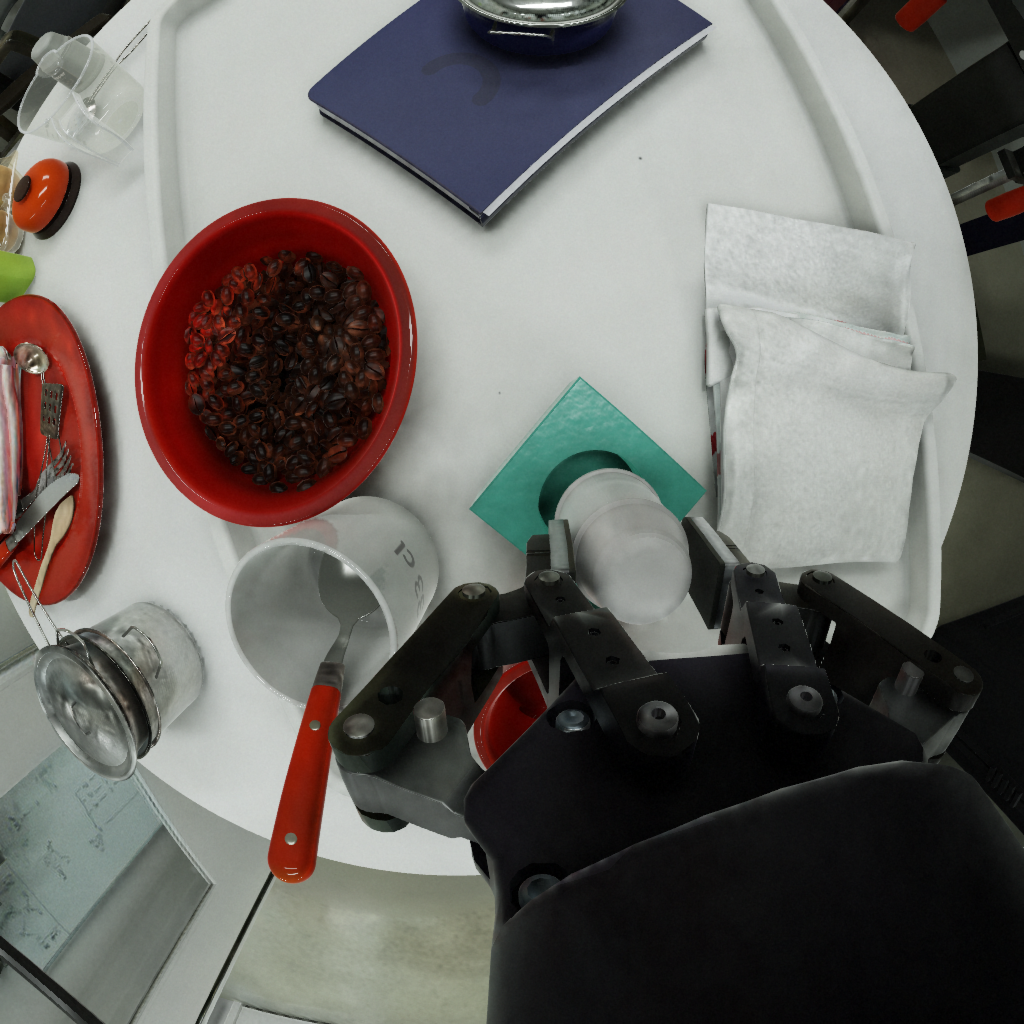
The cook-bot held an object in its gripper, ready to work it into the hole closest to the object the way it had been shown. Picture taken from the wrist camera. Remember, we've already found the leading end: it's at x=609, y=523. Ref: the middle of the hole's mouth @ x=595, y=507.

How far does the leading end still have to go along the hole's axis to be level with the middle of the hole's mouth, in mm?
Can't tell exactly when looking along the axis: roughly 3 to 26 mm. A side view would help.
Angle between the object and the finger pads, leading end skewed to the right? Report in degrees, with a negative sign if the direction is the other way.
1
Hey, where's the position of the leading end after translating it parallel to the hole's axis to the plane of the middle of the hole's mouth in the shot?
x=602, y=512
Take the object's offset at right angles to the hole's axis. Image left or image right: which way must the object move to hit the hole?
Image left
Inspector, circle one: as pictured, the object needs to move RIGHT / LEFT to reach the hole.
Left
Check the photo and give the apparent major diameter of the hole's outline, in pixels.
113 px
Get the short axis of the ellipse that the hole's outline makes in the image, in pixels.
110 px
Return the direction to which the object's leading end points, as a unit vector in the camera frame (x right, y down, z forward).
[0.04, -0.20, 0.98]
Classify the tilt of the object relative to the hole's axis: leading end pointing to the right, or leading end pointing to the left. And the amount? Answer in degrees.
Right, 1°
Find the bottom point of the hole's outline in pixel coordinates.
x=593, y=561
